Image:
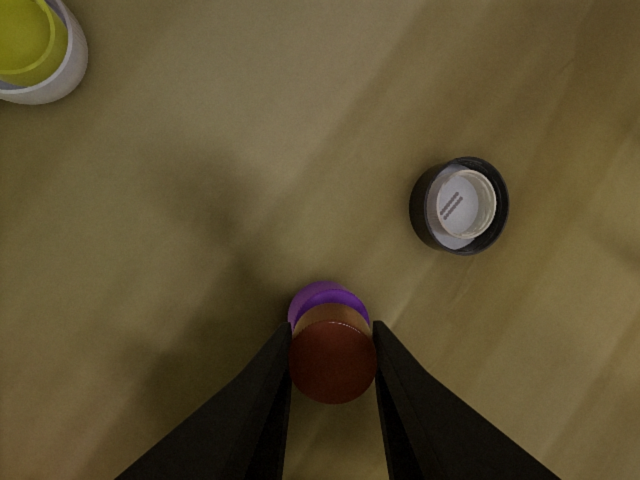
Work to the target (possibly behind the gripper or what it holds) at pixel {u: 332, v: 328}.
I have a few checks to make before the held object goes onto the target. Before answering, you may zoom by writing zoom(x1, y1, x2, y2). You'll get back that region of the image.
zoom(240, 280, 400, 440)
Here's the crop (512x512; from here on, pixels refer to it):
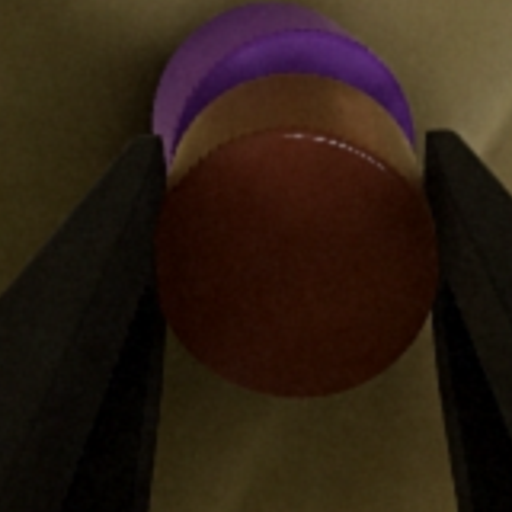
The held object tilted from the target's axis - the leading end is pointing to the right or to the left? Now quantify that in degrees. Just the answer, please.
15.4° right
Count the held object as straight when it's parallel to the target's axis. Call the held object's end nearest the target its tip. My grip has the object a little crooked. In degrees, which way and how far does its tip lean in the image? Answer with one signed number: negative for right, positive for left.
-15.4°
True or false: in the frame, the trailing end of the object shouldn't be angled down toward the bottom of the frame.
True
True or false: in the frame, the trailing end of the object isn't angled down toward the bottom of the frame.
False
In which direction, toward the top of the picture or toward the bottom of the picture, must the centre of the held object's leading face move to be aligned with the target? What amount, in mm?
2 mm up
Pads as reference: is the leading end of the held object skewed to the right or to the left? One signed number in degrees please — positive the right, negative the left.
+0.2
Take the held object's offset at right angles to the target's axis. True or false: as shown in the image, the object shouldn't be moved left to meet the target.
True
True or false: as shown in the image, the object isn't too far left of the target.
False
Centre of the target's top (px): (297, 155)
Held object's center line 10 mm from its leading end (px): (294, 235)
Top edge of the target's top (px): (297, 30)
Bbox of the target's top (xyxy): [171, 29, 416, 279]
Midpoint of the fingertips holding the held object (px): (295, 174)
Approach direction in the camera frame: [-0.23, -0.08, 0.97]
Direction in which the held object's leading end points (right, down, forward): [0.04, -0.13, 0.99]
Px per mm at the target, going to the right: 7.9
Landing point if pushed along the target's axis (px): (282, 175)
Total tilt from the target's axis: 15.6°
